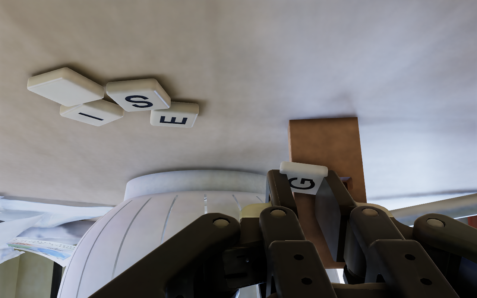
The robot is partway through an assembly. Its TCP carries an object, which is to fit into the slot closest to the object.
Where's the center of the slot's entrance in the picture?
[329, 184]
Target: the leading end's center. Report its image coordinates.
[298, 188]
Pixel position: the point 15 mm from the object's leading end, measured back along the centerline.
[303, 172]
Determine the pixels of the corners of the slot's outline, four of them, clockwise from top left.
[305, 178], [352, 176], [353, 190], [306, 192]
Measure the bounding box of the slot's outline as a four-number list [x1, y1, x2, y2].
[305, 176, 353, 192]
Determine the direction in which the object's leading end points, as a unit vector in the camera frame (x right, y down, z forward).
[0.01, 0.52, 0.85]
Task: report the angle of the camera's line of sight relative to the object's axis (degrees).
27 degrees
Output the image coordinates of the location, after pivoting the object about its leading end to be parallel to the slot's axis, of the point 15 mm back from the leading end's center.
[301, 181]
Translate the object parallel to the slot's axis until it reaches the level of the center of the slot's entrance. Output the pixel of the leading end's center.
[298, 189]
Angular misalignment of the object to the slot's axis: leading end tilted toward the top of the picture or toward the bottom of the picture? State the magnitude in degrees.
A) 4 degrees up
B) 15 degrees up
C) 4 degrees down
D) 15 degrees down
D
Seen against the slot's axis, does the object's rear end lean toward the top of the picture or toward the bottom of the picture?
Up
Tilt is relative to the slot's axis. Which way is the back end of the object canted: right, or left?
It's canted right.
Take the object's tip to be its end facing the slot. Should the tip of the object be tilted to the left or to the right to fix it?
The tip should be tilted to the right.
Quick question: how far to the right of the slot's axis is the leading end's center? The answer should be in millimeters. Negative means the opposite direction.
-14.0
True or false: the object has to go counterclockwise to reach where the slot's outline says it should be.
True.
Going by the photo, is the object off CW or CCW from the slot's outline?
It's off 9° CW.
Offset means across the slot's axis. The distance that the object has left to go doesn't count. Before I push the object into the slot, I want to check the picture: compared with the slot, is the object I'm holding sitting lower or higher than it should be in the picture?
lower
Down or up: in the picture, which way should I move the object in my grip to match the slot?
up
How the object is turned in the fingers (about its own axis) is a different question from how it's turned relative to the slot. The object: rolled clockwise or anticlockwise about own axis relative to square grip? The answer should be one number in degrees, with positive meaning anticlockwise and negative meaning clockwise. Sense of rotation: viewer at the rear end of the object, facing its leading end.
-9
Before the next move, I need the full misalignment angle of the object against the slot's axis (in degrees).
15 degrees
